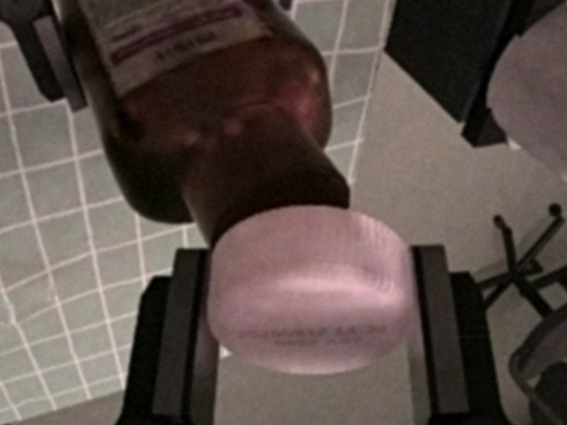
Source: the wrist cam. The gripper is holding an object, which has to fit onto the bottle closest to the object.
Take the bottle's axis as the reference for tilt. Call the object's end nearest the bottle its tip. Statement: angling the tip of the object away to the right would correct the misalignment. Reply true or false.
false
